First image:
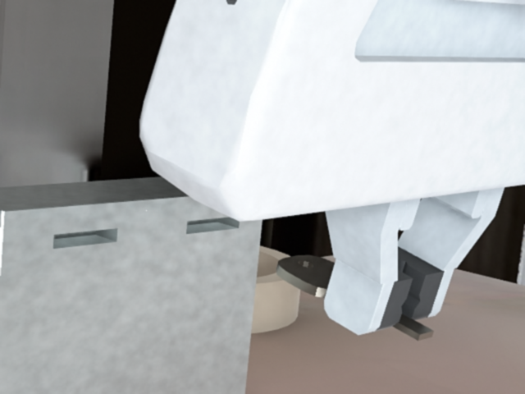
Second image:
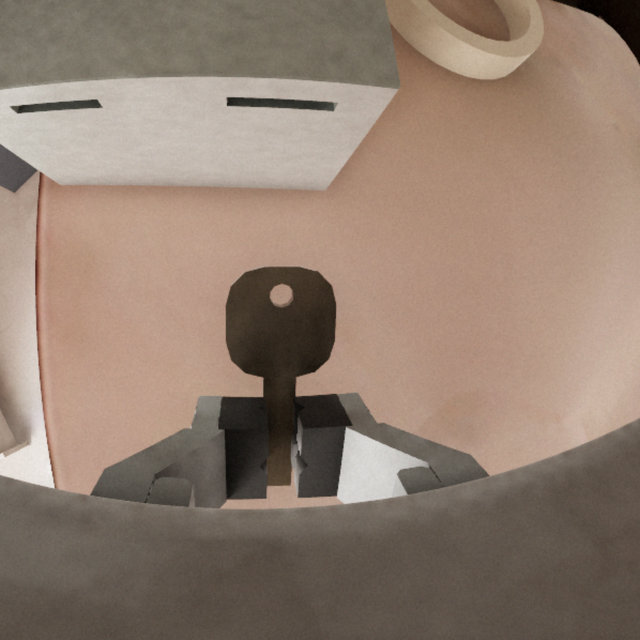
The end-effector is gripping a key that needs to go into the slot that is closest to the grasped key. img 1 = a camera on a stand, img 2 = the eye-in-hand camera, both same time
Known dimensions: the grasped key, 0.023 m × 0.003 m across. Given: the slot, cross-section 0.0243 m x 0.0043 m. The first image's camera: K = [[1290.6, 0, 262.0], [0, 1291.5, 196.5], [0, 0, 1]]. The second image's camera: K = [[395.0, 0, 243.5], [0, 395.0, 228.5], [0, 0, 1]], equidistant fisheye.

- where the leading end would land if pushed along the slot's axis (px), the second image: [282, 112]
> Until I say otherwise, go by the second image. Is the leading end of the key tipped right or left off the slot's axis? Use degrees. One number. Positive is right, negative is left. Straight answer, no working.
-1
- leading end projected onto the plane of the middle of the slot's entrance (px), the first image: [213, 237]
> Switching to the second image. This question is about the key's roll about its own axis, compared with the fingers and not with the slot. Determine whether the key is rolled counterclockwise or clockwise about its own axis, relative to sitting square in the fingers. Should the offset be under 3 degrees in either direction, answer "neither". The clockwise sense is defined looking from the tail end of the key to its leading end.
neither
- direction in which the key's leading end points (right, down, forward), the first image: [-0.71, -0.37, 0.60]
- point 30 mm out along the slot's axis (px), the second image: [281, 239]
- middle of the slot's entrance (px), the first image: [213, 224]
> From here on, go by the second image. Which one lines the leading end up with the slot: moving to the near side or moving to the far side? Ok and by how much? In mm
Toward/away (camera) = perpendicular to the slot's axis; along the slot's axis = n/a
near side, 4.3 mm
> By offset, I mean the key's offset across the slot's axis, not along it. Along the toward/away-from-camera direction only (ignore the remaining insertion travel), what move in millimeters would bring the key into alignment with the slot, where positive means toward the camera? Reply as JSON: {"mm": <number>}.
{"mm": 4.3}
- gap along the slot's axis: 34.9 mm
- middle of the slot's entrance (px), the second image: [281, 103]
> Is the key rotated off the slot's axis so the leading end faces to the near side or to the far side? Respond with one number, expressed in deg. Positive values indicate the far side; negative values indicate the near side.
-11
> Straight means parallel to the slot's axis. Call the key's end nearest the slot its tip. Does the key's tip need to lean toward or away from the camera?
It needs to lean away from the camera.
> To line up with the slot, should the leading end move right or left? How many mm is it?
left, 0.1 mm
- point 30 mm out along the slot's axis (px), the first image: [279, 244]
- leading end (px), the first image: [290, 260]
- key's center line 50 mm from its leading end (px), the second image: [276, 471]
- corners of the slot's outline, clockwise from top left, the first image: [187, 221], [240, 215], [238, 228], [186, 234]
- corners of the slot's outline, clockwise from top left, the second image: [226, 97], [338, 102], [334, 111], [226, 106]
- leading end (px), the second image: [281, 266]
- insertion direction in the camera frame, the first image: [-0.72, -0.19, 0.67]
